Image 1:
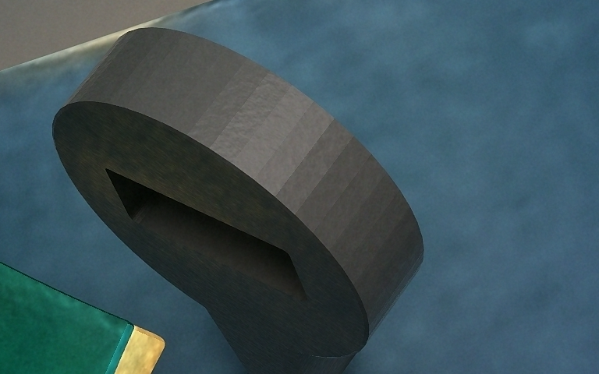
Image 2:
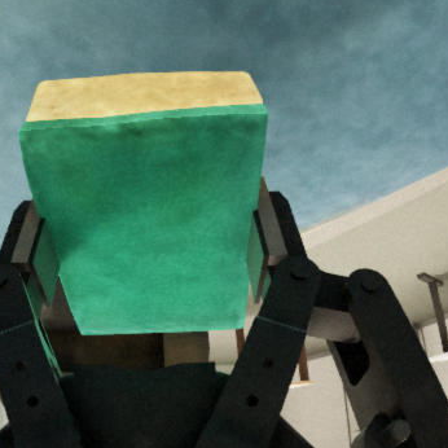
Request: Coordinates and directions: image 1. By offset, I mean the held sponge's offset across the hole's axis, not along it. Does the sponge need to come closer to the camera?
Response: Yes.

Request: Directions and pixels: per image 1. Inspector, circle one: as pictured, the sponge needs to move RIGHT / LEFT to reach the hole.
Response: Right

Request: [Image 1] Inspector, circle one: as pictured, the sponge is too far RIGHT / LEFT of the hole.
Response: Left

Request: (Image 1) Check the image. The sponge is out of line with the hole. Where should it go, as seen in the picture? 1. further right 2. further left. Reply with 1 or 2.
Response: 1

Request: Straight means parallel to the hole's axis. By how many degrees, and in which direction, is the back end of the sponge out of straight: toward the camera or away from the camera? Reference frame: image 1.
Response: 15°, away from the camera

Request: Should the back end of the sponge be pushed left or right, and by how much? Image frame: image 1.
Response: Left, 11°

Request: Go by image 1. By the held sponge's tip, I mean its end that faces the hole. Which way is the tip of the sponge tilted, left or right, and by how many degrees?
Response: Left, 11 degrees
